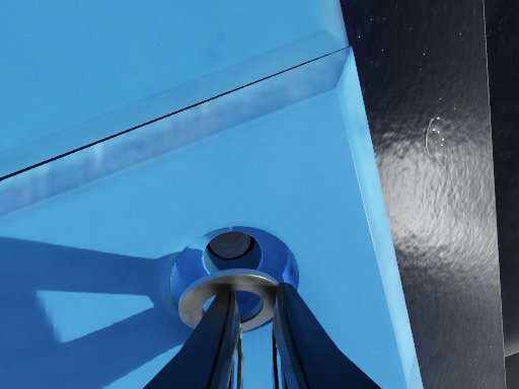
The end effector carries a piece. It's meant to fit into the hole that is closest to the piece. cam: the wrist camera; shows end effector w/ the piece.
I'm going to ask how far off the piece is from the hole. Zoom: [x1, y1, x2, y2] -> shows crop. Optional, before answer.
[80, 90, 350, 360]
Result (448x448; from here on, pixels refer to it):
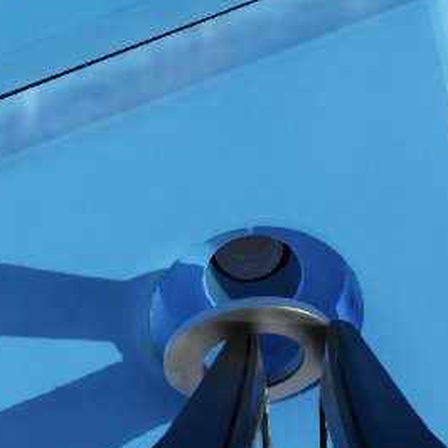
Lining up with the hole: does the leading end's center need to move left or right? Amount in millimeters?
Right, 1.8 mm
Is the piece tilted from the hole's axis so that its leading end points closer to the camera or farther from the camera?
Closer
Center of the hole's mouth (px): [259, 322]
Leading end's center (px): [251, 349]
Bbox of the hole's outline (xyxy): [150, 227, 362, 404]
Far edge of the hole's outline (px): [266, 404]
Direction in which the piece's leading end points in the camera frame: [-0.16, -0.63, 0.76]
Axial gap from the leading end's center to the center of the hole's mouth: 7.2 mm
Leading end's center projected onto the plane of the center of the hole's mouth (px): [249, 324]
